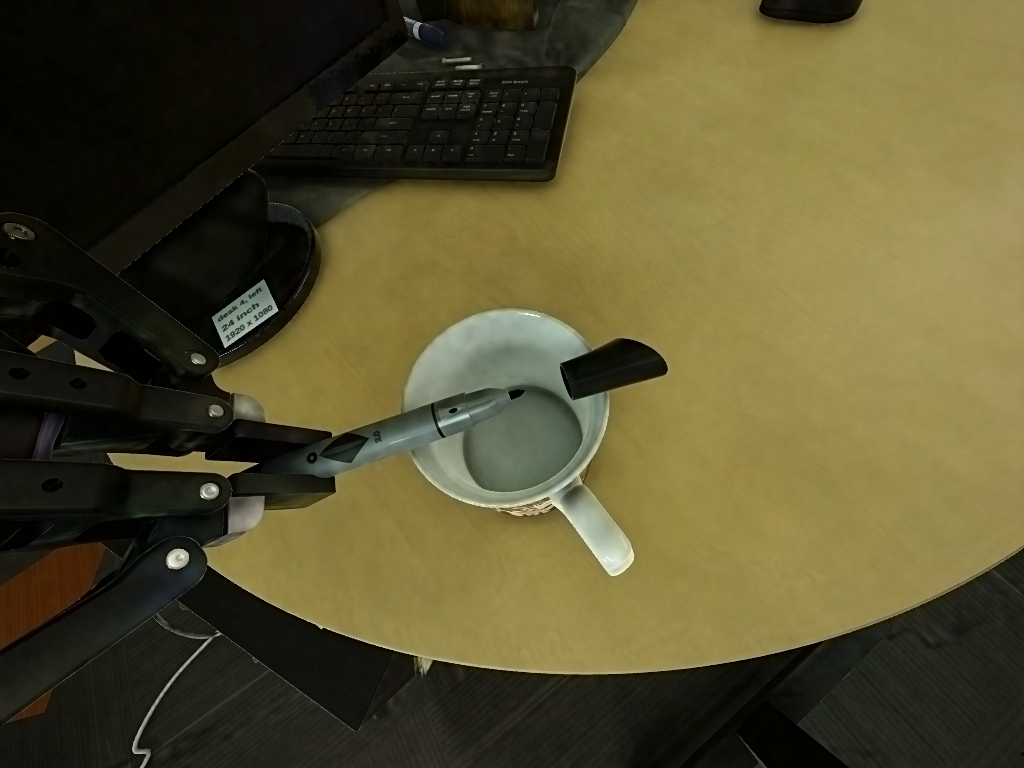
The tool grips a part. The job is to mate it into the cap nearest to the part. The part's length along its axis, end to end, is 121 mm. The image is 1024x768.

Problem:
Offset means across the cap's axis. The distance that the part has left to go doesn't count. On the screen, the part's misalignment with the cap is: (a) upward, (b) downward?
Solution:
(a) upward
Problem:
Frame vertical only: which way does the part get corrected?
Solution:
Toward the bottom
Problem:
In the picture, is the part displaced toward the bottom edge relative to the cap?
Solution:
No
